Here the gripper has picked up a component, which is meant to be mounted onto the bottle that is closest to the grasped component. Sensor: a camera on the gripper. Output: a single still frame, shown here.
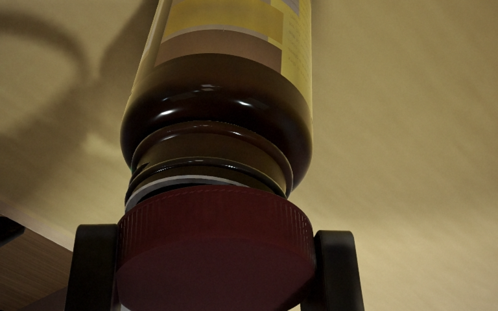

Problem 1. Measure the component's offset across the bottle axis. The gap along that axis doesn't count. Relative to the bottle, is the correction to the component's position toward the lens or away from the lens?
Away from the lens
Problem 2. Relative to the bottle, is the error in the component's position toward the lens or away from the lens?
Toward the lens
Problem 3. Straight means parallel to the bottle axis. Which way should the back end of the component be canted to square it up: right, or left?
It should be canted left.
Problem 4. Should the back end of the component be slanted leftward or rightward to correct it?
It should be slanted leftward.
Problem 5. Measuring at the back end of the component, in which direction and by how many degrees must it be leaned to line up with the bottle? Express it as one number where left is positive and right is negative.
+7°
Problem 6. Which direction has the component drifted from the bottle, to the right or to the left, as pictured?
It has drifted to the right.
